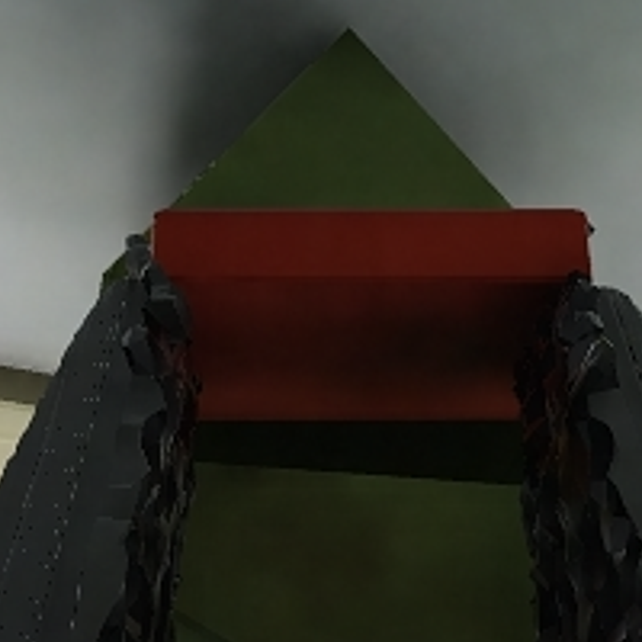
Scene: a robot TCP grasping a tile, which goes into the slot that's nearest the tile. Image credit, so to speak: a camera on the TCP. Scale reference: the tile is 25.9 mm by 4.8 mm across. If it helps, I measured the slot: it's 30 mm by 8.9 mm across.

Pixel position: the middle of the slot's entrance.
[381, 426]
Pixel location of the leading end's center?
[353, 389]
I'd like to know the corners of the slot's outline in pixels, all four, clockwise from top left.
[191, 362], [554, 394], [571, 489], [189, 461]
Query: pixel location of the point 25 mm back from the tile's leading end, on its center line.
[371, 249]
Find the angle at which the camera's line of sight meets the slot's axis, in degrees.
36 deg
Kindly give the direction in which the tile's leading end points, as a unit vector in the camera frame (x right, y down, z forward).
[-0.04, 0.46, 0.89]
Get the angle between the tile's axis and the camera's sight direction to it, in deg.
19 deg
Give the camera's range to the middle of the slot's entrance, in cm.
11.9 cm
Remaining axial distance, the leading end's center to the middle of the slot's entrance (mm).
7 mm
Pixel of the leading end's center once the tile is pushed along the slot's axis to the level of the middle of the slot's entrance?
[334, 437]
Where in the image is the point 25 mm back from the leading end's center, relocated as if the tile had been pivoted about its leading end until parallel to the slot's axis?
[444, 165]
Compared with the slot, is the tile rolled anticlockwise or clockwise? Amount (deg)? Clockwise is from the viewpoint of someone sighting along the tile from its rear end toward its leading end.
0 deg
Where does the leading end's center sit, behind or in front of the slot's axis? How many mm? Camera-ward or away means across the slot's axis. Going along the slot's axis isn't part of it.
in front, 3 mm
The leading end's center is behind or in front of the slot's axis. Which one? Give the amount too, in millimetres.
in front, 3 mm
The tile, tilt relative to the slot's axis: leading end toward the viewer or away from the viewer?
away
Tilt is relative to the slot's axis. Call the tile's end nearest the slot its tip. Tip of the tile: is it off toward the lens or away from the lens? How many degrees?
Away from the lens, 18°
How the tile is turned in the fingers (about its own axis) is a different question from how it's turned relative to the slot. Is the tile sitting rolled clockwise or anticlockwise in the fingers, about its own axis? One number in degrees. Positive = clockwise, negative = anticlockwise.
-2
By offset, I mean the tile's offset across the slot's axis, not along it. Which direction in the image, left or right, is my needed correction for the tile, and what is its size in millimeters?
Right, 3 mm
